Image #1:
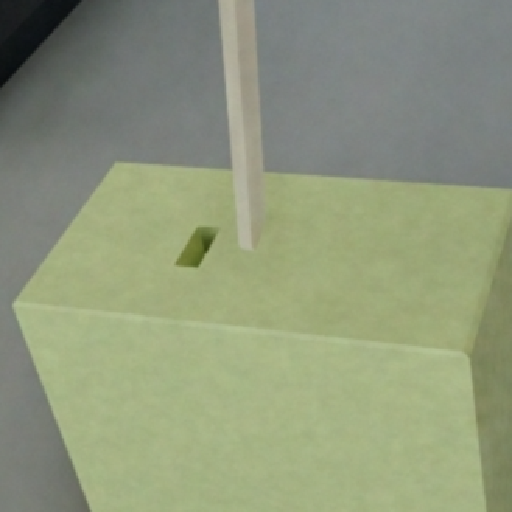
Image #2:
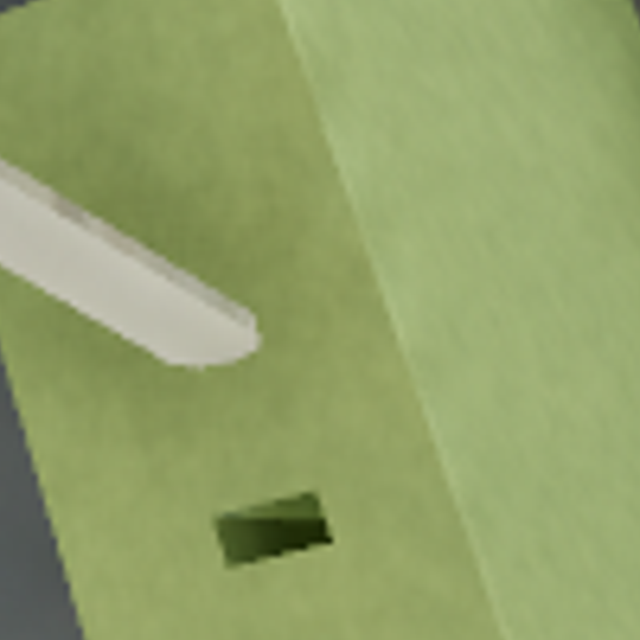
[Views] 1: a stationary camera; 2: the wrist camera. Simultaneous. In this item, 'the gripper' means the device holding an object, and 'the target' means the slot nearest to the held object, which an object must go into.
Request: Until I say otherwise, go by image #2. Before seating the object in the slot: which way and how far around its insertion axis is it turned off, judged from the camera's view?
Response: counterclockwise 4°
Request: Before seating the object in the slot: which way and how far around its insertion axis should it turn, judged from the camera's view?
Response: clockwise 4°
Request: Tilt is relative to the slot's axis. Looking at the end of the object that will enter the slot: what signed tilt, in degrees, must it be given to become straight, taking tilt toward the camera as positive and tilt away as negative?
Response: 5°
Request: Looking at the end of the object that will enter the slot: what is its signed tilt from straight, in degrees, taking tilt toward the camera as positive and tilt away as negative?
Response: -5°
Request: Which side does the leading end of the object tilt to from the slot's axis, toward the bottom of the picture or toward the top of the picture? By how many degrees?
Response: 13° down
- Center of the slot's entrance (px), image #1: x=197, y=246
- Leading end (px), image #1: x=253, y=239
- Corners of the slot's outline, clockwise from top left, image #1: x=198, y=225, x=221, y=227, x=197, y=267, x=173, y=265
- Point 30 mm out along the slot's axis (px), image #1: x=138, y=17
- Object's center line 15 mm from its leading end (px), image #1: x=246, y=142
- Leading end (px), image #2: x=230, y=349
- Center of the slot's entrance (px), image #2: x=271, y=529
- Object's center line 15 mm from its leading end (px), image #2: x=110, y=277
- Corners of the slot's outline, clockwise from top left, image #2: x=211, y=516, x=315, y=490, x=333, y=542, x=227, y=568
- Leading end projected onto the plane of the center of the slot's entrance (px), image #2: x=276, y=353
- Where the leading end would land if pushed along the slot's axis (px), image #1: x=261, y=276
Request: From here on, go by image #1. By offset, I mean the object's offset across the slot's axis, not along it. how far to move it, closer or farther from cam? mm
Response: farther, 8.1 mm
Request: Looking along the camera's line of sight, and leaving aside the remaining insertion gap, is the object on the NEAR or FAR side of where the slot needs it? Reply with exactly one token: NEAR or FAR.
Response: NEAR
